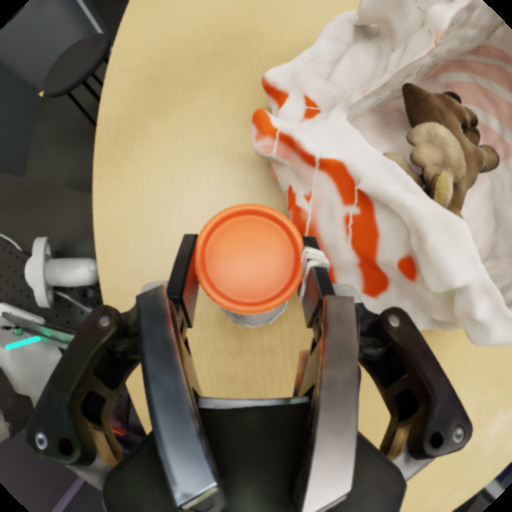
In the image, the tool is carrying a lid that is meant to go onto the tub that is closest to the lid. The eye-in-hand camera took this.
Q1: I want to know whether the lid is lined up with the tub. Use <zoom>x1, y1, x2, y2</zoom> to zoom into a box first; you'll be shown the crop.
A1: <zoom>130, 140, 330, 340</zoom>
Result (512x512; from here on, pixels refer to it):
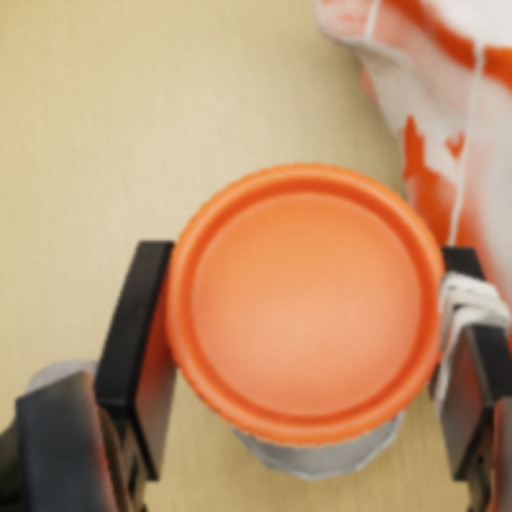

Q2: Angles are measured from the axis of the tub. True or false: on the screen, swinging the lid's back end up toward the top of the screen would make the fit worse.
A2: True

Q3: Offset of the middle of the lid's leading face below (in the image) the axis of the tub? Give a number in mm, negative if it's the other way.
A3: -19.6

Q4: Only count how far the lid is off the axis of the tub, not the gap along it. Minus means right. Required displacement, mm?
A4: -2.0 mm

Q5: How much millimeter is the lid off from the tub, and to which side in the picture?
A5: 2.0 mm to the left
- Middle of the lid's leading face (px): (306, 307)
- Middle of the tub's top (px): (316, 389)
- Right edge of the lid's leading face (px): (442, 308)
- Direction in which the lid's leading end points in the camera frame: [-0.05, 0.25, 0.97]
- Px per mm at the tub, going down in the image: 4.1

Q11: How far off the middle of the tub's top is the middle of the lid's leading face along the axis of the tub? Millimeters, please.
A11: Unclear when looking along the axis: probably 21 to 36 mm. A look from the side would help.
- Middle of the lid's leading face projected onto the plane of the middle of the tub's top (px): (307, 306)
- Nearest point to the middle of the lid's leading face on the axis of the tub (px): (317, 412)
